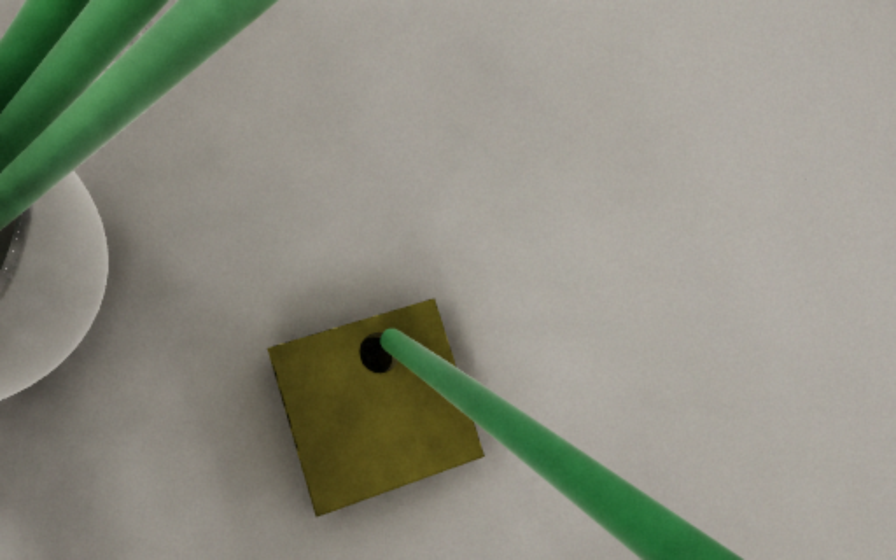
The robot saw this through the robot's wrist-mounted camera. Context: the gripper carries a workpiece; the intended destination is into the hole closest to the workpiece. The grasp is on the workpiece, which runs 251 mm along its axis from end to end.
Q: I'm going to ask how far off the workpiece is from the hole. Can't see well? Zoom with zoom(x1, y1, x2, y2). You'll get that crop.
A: zoom(320, 240, 500, 420)
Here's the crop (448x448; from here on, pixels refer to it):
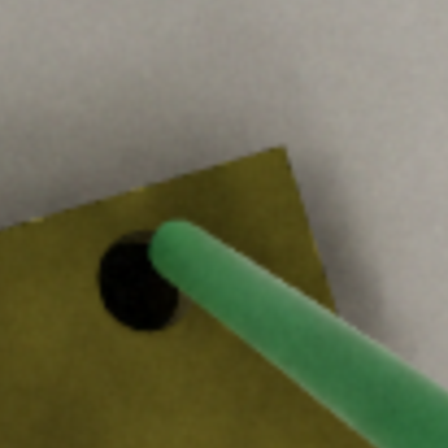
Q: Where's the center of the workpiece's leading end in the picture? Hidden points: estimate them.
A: [178, 250]
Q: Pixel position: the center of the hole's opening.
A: [147, 280]
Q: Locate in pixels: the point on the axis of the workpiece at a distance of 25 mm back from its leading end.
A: [232, 290]
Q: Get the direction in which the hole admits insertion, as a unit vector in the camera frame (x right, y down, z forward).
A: [-0.19, 0.16, 0.97]
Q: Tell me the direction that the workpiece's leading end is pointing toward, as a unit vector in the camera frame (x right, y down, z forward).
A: [-0.33, -0.11, 0.94]
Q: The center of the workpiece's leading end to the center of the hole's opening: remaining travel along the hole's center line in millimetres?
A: Hard to tell from nearly end-on: about 0 to 23 mm. A look from the side would settle it.
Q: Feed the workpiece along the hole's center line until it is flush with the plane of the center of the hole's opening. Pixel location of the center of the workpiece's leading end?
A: [175, 252]
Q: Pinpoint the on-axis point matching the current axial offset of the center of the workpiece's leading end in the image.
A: [149, 279]
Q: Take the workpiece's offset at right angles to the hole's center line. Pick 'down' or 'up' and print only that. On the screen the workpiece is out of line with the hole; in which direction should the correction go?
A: down
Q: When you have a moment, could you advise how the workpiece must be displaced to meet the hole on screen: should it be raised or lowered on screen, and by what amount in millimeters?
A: Lowered, 3.8 mm
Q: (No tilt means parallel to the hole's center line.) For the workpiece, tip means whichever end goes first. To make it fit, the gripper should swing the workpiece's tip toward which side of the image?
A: Right
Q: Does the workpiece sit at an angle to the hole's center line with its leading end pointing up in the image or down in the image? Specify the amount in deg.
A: 15 deg up
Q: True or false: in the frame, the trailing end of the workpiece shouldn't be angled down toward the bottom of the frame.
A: True
